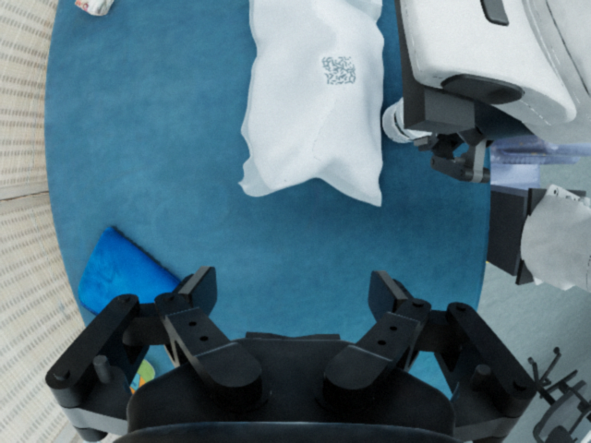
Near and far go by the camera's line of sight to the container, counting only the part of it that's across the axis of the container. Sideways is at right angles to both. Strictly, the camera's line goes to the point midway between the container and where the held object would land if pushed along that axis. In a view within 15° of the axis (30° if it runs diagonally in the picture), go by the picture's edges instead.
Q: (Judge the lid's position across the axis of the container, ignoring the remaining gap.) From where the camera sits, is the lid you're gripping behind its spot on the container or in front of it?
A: In front
